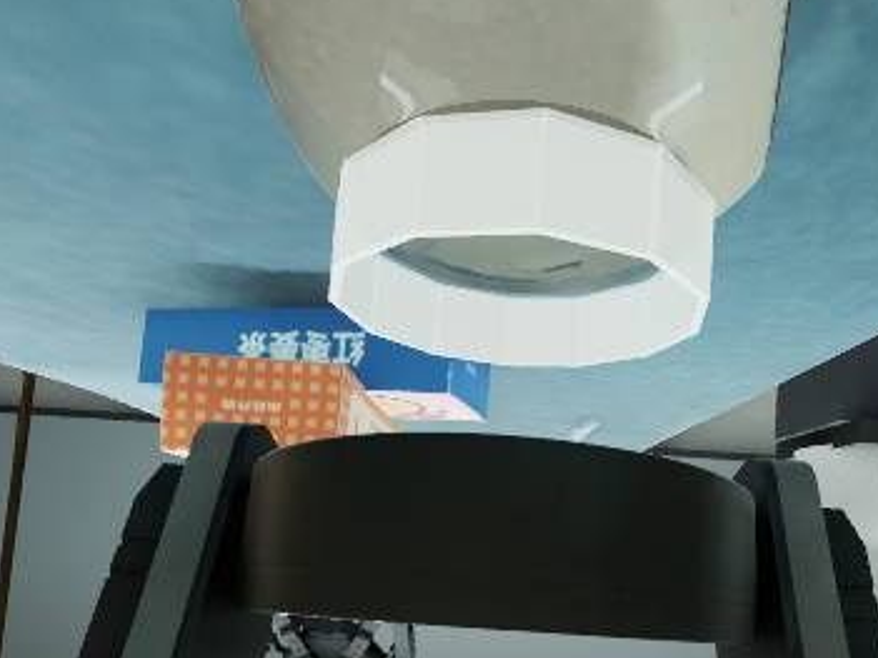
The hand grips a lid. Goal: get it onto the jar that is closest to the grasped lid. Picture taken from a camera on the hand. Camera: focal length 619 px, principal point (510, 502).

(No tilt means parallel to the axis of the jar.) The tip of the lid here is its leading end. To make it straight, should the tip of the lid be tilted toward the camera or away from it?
The tip should be tilted 8.3° toward the camera.
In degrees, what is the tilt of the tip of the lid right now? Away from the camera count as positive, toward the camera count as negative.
+8.3°
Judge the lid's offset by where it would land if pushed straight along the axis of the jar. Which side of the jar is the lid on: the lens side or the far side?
the lens side
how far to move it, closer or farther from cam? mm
farther, 10.5 mm
